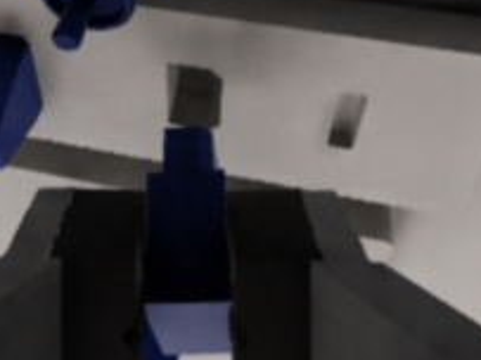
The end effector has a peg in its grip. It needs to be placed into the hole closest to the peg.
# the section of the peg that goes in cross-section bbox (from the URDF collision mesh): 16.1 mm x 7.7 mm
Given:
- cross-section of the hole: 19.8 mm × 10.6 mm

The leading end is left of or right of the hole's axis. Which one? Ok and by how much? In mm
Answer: right, 1.7 mm
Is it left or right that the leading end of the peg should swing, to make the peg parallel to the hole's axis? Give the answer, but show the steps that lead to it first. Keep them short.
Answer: Leading end at (193, 152)
20 mm back along its center line: (194, 285)
If it were straight, that would be at (170, 281)
The difference has a component of 25.0 px right
At about 7.02 px/mm, that's 25.0 / 7.02 = 3.6 mm
Its rear end leans asin(3.6 / 20) = 10° that way, so its leading end points left
Final answer: right
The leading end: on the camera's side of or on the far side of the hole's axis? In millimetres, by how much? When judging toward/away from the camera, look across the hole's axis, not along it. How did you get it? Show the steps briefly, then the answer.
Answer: Leading end at (193, 152), hole at (193, 99)
Gap along the axis ≈ 13.0 mm
Pushed straight in, it lands at (205, 87)
Its miss has a component of 13.8 px towards the camera
Scale that way ≈ 3.11 px/mm
Offset = 13.8 / 3.11 = 4.4 mm
Final answer: camera's side, 4.4 mm
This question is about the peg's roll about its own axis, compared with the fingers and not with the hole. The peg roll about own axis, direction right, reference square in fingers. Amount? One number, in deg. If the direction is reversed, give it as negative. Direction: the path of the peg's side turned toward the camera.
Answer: -7
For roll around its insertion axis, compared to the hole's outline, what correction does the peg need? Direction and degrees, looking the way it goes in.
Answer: Clockwise 8°
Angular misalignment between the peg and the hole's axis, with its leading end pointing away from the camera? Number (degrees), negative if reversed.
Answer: 0
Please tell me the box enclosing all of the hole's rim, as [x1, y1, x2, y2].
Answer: [166, 64, 221, 129]
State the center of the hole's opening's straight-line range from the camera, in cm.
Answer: 12.1 cm
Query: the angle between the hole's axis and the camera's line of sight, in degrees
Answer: 56°
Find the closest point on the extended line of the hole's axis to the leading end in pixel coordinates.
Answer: (181, 163)
